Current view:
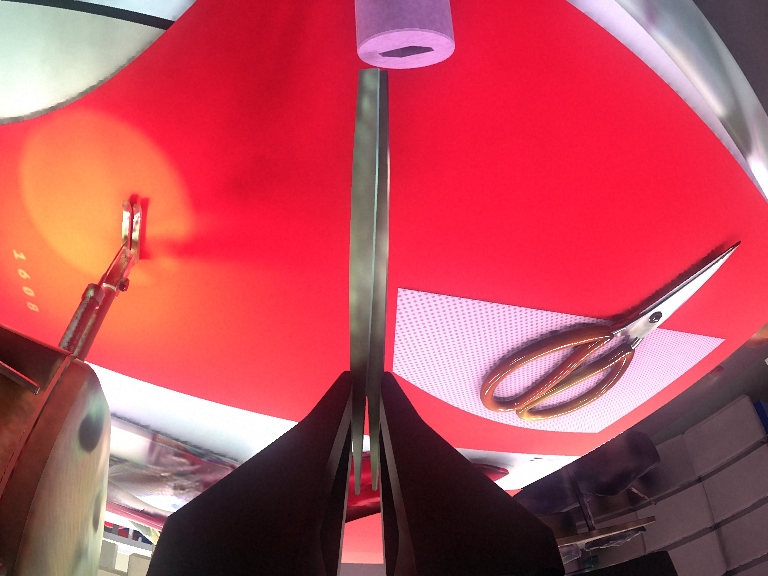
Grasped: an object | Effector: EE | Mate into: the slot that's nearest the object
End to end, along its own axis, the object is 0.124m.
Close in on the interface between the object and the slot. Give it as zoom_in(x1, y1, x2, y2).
zoom_in(280, 0, 510, 230)
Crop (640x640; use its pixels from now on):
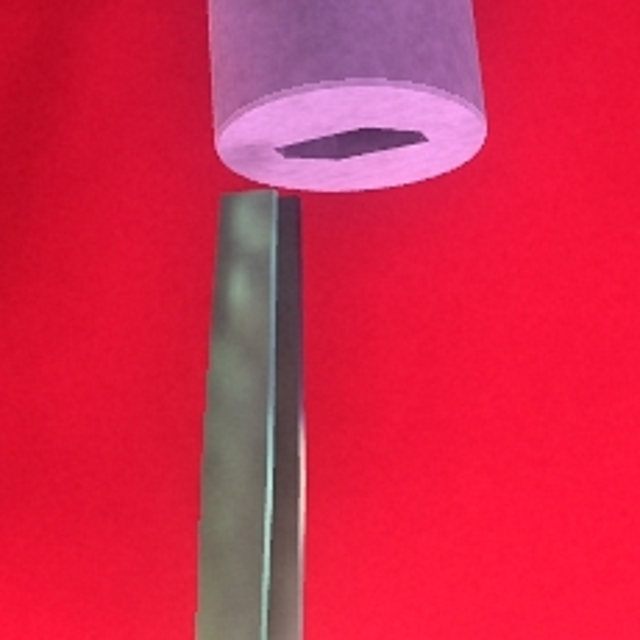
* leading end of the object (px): (260, 192)
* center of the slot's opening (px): (351, 144)
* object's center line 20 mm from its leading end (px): (253, 421)
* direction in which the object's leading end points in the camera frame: [0.03, -0.96, -0.29]
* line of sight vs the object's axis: 75°
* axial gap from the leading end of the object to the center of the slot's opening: 4.4 mm
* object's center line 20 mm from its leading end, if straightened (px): (273, 418)
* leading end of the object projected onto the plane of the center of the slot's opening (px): (257, 146)
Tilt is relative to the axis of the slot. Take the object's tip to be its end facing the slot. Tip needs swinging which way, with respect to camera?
Away from the camera.
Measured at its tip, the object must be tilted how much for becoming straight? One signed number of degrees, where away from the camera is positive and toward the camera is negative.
+7°
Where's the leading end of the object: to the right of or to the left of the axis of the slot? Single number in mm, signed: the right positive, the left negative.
-7.9
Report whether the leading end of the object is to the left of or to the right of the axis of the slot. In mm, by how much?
left, 7.9 mm
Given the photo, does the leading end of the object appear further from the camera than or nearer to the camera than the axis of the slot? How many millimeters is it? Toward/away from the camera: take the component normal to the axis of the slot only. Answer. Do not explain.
nearer, 0.7 mm
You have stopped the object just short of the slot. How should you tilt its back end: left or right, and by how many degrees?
Right, 5°
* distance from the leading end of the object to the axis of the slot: 8.0 mm
